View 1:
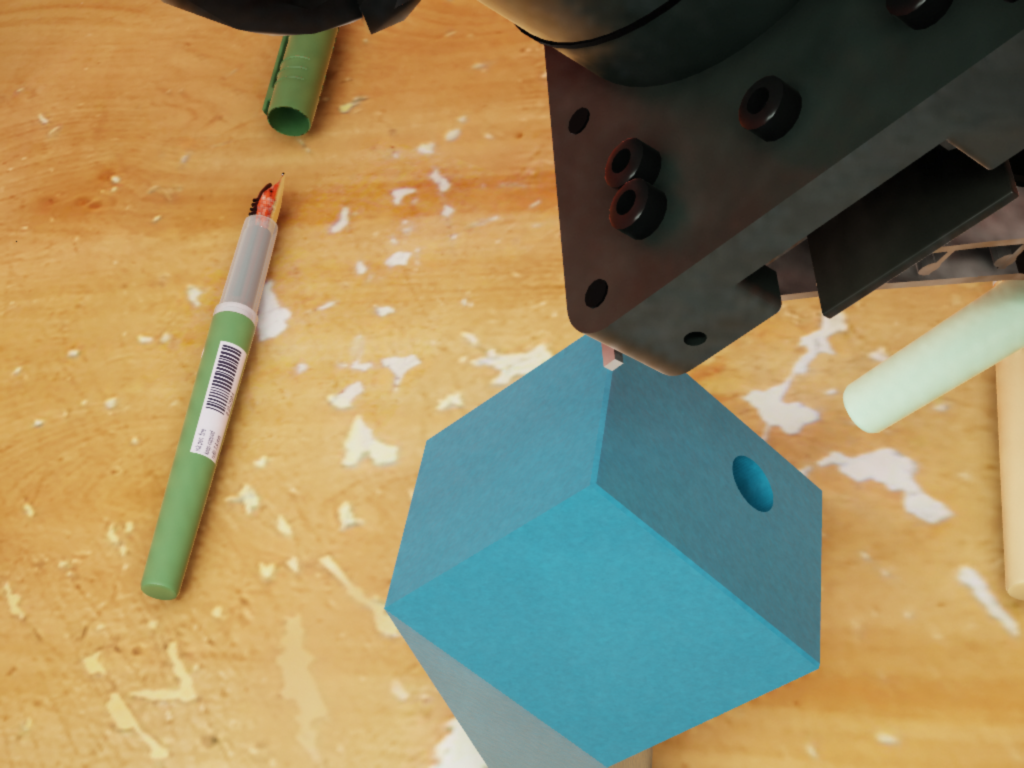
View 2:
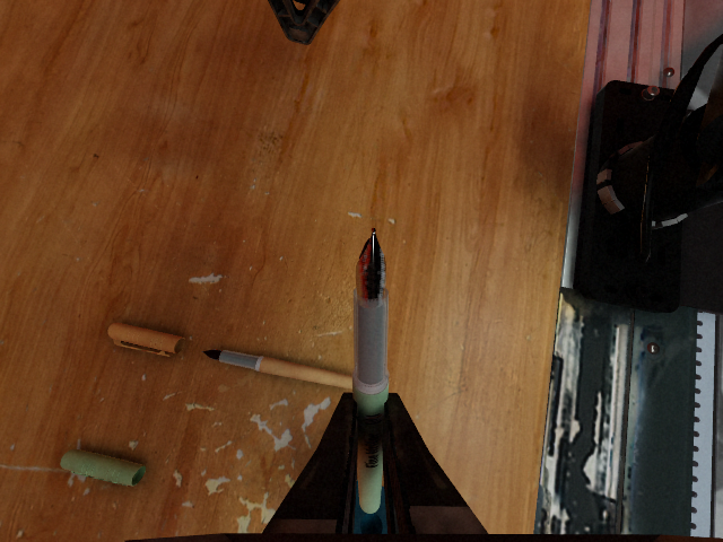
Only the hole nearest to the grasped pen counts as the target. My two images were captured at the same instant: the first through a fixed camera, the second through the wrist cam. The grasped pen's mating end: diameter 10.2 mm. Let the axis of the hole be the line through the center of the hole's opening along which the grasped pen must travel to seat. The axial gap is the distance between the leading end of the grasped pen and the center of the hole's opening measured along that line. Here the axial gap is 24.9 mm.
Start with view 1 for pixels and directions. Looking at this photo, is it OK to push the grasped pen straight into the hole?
Not yet. Swing the grasped pen's back end 2.4 degrees down in the image and 3.1 degrees away from the camera, pivoting on its leading end. Shift the grasped pen 1.9 mm down in the image and 1.0 mm away from the camera. Then slide it straight in.
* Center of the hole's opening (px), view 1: [753, 483]
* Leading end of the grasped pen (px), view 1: [859, 411]
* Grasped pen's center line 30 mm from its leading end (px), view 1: [1004, 320]
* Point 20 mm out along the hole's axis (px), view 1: [844, 432]
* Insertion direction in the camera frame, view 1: [-0.69, 0.46, 0.56]
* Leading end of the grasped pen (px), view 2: [369, 501]
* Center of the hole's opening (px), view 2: [371, 526]
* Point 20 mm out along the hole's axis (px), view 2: [371, 503]
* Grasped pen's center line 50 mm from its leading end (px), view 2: [370, 434]
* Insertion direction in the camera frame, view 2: [0.01, 0.92, 0.40]
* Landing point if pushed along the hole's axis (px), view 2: [369, 531]
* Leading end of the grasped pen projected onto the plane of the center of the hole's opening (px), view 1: [745, 475]

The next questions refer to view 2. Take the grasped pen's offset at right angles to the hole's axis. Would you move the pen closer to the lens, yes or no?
No

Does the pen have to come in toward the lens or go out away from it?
out
